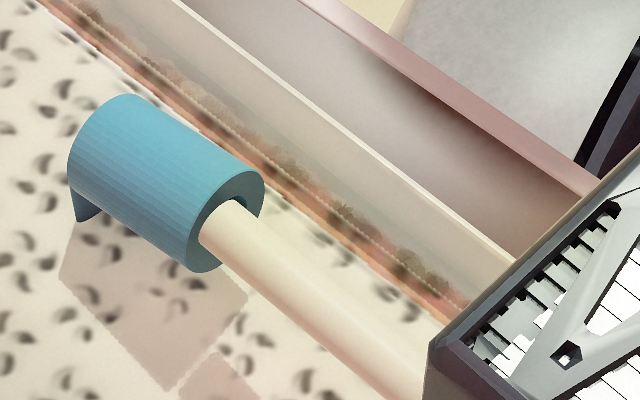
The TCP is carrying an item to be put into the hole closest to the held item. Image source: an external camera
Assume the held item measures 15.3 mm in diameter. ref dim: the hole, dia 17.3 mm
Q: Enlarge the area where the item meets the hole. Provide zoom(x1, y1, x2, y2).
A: zoom(110, 110, 340, 340)
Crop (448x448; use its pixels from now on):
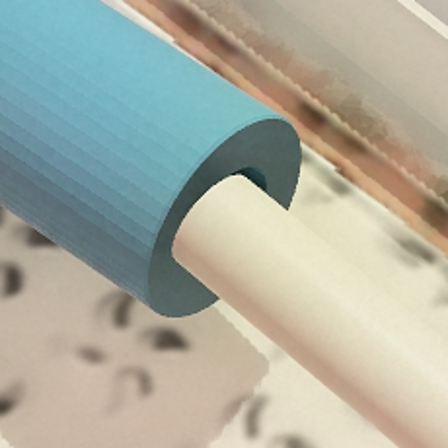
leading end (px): [210, 218]
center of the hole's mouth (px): [226, 218]
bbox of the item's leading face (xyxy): [172, 174, 248, 262]
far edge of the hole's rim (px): [248, 233]
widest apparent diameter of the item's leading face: 109 px
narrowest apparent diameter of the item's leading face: 42 px
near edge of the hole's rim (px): [203, 203]
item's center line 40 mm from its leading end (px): [418, 391]
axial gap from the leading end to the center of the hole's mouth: 2.5 mm
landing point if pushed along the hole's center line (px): [197, 210]
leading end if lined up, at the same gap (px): [239, 227]
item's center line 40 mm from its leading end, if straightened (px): [429, 364]
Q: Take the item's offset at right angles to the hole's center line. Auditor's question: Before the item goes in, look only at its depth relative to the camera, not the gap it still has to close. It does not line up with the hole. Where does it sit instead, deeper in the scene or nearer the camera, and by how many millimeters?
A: Nearer the camera, 9.1 mm
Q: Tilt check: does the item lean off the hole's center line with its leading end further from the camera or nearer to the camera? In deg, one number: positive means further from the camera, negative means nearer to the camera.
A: -4
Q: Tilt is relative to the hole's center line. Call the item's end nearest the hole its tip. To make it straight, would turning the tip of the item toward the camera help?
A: No
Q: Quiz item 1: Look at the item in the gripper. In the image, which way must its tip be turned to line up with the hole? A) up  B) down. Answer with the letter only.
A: B
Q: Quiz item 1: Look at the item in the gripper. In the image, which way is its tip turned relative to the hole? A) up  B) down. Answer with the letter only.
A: A
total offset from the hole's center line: 9.1 mm
